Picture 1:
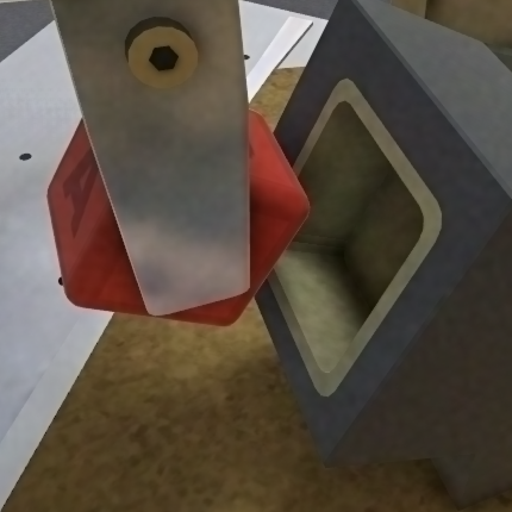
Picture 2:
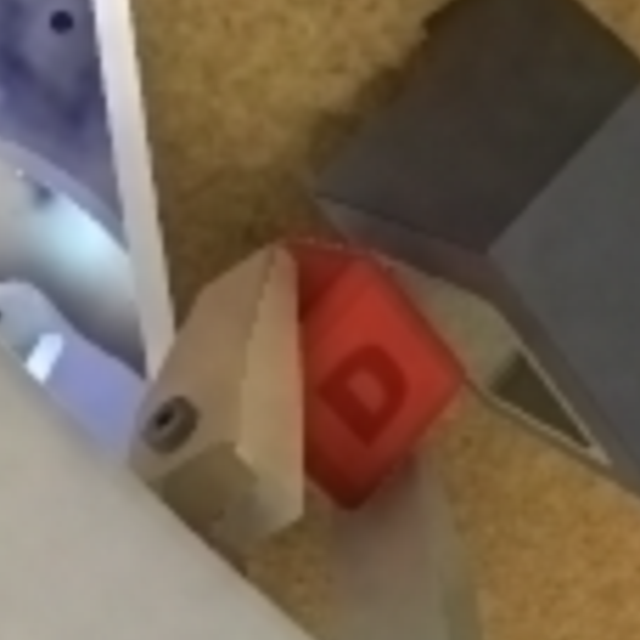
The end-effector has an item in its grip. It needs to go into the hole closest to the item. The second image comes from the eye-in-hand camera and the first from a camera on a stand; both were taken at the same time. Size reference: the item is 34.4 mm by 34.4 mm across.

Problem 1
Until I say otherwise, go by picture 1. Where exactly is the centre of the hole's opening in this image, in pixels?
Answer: (334, 234)
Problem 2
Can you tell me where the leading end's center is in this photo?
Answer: (251, 220)
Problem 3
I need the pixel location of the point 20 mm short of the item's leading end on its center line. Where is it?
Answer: (161, 197)
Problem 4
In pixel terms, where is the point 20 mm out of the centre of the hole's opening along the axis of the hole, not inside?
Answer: (238, 220)
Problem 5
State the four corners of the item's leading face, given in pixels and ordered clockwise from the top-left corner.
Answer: (266, 114), (319, 209), (236, 331), (197, 228)
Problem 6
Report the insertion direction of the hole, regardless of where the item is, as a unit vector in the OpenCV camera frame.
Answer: [0.76, 0.10, 0.65]
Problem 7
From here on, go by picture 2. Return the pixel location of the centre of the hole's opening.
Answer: (486, 356)
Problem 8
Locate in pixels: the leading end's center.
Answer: (379, 300)
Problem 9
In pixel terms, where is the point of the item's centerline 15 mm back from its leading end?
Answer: (327, 359)
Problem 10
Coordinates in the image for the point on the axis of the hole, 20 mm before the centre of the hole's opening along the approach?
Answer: (413, 434)
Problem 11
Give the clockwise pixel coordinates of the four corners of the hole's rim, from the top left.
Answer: (379, 261), (490, 310), (599, 455), (483, 389)
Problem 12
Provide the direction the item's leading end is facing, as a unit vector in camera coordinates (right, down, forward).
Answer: [0.66, -0.71, 0.25]
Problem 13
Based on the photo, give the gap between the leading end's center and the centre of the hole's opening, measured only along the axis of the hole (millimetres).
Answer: 6.4
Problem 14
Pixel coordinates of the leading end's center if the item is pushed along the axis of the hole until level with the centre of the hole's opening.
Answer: (402, 276)
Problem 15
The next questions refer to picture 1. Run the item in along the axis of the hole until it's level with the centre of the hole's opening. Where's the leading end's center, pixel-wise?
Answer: (278, 224)
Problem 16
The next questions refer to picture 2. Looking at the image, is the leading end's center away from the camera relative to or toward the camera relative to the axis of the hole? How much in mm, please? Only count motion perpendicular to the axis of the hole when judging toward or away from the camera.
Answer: 1.0 mm away
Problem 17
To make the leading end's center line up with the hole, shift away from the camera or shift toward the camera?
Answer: Toward
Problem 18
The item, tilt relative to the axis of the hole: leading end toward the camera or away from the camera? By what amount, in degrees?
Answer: 5° away
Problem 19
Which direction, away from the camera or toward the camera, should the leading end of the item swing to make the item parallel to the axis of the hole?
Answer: Toward
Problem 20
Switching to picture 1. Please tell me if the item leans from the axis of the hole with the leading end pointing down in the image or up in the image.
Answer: Down
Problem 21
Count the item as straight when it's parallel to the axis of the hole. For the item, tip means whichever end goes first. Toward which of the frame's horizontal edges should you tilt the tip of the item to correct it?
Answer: Toward the top edge
